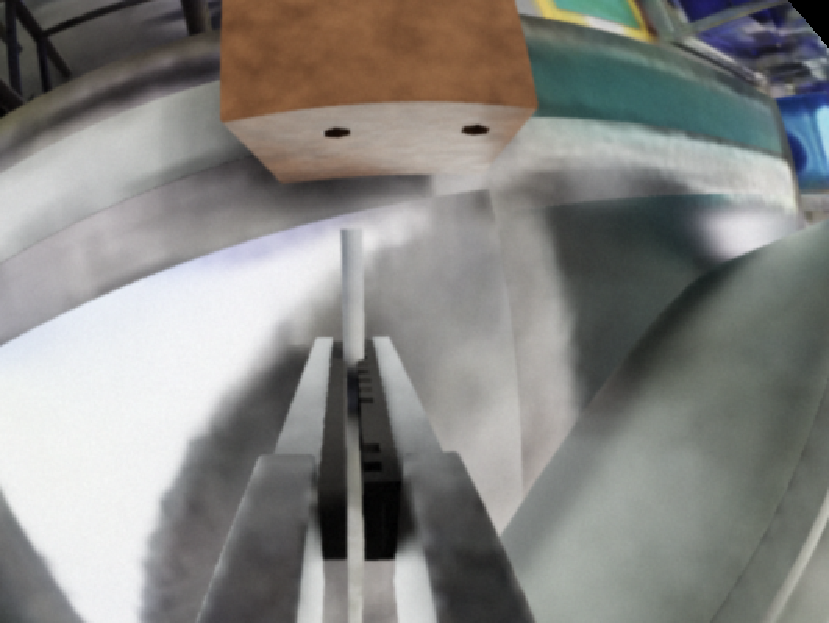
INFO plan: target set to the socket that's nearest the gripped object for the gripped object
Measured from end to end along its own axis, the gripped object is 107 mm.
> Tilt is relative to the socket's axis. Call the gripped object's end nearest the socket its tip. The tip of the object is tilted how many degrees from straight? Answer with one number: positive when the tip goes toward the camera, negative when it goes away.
+10°
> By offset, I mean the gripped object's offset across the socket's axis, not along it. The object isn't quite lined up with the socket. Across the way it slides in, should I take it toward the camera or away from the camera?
toward
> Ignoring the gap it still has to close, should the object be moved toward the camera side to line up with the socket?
Yes
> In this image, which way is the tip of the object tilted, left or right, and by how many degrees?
Right, 2 degrees
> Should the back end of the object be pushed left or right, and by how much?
Right, 2°
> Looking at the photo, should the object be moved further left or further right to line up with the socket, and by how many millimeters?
Further left, 1.6 mm
